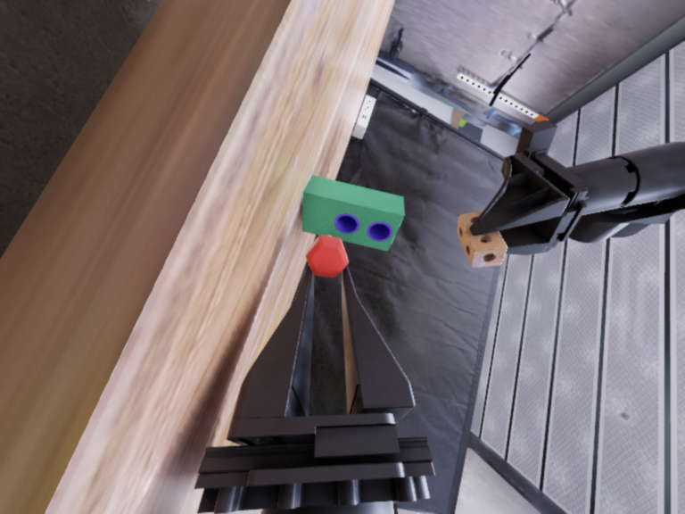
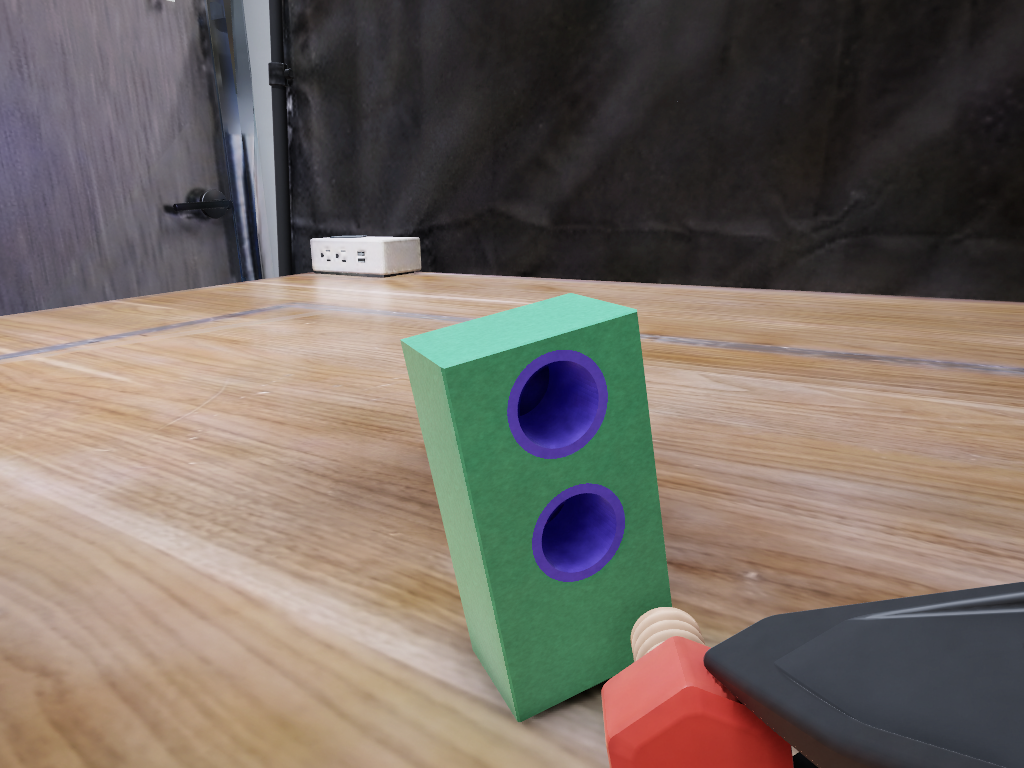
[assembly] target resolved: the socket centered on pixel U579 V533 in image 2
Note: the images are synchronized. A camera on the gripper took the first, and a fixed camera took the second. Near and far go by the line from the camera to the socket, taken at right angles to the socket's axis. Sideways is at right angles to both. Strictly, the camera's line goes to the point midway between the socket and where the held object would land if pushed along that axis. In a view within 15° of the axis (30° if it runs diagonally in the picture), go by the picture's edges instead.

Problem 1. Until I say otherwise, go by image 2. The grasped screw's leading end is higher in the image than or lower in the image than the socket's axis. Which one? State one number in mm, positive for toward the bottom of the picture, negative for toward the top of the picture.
3.7
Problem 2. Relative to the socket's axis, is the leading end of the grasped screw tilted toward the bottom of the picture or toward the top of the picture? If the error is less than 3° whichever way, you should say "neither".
Up
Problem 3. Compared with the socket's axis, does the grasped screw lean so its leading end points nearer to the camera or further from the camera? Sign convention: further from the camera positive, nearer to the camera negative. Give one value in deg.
23
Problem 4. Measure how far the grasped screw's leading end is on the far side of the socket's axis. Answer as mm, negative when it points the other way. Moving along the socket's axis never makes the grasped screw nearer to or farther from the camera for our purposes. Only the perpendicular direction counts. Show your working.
Image 2: leading end at [665, 636], socket at [579, 533]
Image 1: leading end at [326, 242], socket at [346, 224]
Let g be the gap along the axis, d the offset away from image 2's camera, and s the offset downward in image 2
s ≈ 3.7 mm
In image 2 it looks 22.5 mm out along the axis: 0.63 g + 0.78 d - 0.02 s = 22.5
In image 1 it looks -11.3 mm across the axis (right is positive): -0.83 d - 0.55 s = -11.3
Solving: g = 22.0 mm, d = 11.2 mm
So: 11.2
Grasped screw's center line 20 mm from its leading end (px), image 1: [327, 251]
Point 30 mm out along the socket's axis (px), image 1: [340, 250]
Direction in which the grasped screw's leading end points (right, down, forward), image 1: [-0.08, -0.39, 0.92]
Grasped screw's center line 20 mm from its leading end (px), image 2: [684, 708]
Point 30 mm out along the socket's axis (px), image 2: [672, 612]
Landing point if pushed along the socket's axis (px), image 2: [600, 576]
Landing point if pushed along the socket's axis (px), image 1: [332, 223]
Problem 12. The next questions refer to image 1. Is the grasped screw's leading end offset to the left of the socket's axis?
Yes
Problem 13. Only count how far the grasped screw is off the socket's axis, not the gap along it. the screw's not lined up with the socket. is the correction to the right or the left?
to the right
